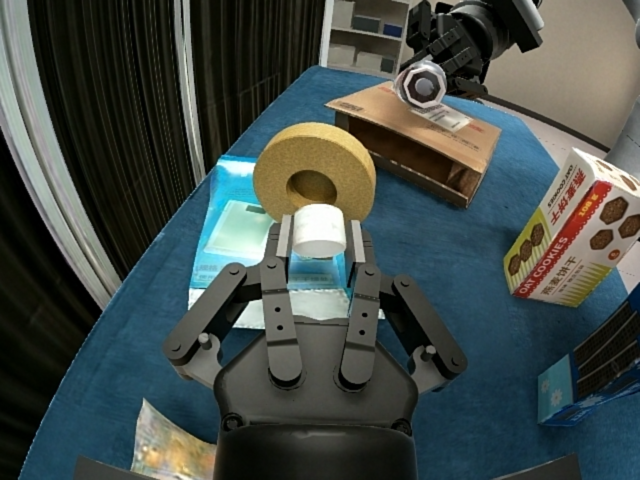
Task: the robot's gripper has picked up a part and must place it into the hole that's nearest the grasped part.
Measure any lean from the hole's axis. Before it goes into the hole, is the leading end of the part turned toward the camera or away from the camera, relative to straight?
toward

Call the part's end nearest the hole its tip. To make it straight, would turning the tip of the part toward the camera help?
No

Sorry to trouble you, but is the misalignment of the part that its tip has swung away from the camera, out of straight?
No

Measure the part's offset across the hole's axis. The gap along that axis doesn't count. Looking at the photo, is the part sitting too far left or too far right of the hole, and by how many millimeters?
Too far right, 9.8 mm

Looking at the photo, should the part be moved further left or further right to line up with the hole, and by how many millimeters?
Further left, 9.8 mm

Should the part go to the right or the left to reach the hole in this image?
The left

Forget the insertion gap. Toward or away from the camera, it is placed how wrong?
Too much toward the camera

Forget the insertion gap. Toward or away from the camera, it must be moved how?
Away from the camera

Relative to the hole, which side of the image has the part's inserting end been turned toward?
Left

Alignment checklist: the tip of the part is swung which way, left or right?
left

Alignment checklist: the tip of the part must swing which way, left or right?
right
